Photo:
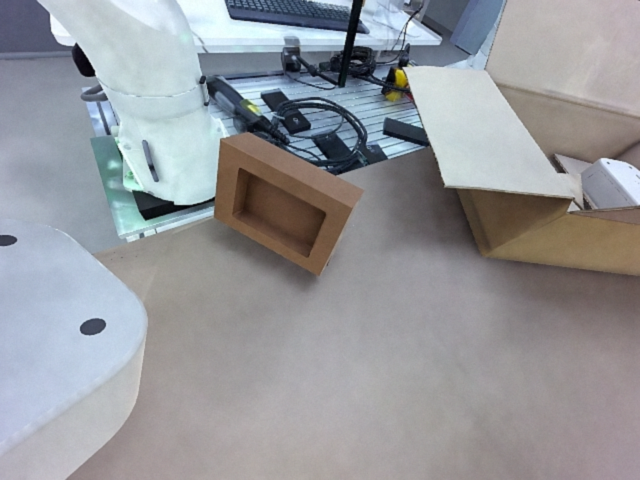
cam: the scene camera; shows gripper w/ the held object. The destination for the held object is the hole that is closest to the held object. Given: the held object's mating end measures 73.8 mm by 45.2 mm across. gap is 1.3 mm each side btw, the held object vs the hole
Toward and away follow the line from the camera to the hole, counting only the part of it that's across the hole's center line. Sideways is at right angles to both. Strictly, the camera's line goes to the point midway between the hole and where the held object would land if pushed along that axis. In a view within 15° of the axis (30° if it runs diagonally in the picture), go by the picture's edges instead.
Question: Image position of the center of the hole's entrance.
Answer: [275, 214]
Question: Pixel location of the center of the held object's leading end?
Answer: [103, 303]
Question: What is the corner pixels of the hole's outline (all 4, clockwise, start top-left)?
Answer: [238, 166], [327, 212], [307, 258], [231, 216]
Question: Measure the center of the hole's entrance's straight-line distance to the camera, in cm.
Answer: 20.3 cm
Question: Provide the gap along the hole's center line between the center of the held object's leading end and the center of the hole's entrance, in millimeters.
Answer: 119.7
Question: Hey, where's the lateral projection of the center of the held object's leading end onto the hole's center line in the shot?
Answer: [129, 331]
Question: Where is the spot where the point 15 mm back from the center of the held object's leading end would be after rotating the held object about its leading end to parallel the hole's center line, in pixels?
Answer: [58, 332]
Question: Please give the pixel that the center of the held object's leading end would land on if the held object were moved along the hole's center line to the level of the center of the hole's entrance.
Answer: [266, 197]
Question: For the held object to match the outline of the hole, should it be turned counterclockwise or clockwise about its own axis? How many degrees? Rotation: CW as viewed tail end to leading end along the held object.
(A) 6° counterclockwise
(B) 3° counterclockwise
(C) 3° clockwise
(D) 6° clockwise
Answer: B
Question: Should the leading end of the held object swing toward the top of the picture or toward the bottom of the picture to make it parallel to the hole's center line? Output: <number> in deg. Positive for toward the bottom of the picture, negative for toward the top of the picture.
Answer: -10
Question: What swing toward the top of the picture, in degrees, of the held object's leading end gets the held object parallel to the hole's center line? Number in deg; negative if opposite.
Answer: 10
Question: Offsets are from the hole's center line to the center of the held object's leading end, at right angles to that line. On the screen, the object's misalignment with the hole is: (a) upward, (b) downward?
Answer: (a) upward
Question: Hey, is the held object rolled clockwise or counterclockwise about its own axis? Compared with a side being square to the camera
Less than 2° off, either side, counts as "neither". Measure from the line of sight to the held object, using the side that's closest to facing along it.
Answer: Counterclockwise
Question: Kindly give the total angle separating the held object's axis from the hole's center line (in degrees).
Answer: 11
